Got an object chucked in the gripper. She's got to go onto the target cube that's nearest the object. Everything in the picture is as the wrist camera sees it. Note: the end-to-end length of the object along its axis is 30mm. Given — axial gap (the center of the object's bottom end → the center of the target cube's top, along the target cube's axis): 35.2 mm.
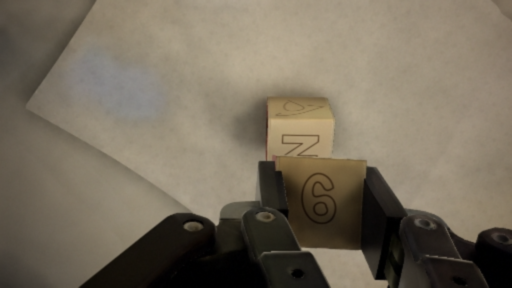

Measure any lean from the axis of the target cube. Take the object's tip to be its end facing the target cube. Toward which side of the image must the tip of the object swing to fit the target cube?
Right
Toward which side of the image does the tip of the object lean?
Left
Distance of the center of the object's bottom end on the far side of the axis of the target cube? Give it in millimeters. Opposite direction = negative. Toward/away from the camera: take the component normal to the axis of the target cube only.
2.4
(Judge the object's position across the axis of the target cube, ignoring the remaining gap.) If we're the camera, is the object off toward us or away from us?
away from us
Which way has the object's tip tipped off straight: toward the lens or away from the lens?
Away from the lens, by 25°.
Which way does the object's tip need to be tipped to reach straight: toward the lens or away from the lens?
Toward the lens, by 25°.
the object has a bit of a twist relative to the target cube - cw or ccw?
cw
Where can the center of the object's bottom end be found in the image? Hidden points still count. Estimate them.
(308, 194)
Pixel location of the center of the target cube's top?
(299, 149)
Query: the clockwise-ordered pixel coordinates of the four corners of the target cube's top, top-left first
(267, 118), (335, 119), (330, 179), (266, 177)
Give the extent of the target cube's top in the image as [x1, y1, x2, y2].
[266, 118, 335, 179]
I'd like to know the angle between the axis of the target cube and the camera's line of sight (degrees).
26°
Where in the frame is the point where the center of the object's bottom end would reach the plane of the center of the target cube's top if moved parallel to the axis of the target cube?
(301, 154)
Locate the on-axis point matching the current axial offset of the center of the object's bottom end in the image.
(306, 189)
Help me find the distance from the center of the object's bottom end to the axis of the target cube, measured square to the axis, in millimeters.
2.4 mm
